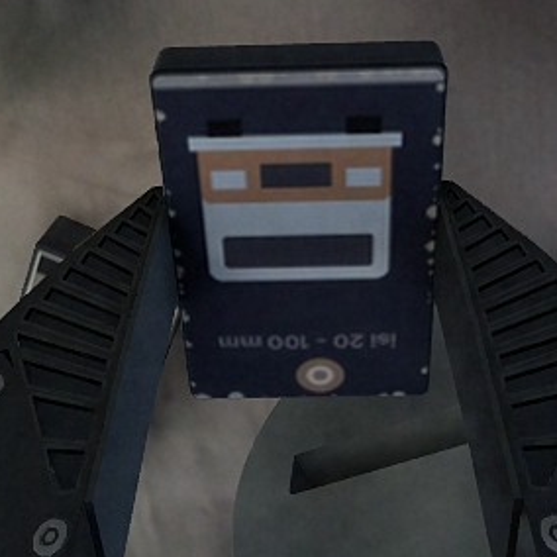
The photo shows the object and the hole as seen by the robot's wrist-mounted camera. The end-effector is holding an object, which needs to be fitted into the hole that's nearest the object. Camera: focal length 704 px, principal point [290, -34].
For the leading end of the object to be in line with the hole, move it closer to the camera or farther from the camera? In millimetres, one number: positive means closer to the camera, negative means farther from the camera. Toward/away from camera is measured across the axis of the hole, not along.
4.4

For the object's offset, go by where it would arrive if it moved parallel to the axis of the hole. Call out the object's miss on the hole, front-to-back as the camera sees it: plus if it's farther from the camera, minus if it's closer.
+4.4 mm

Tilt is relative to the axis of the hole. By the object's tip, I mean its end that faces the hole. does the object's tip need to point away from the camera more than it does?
no

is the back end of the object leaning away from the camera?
no

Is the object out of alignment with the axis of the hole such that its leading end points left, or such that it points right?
left

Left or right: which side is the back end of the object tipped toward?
Right

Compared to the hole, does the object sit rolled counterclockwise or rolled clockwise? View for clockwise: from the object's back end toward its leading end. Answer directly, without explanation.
counterclockwise
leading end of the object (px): [309, 381]
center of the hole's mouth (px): [394, 444]
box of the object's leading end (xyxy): [191, 362, 428, 402]
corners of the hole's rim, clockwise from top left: [294, 455], [503, 390], [510, 431], [288, 496]

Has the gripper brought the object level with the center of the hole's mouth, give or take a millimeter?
no
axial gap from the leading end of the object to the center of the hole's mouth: 25.9 mm
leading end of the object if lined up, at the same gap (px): [347, 365]
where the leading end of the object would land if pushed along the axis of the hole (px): [356, 459]
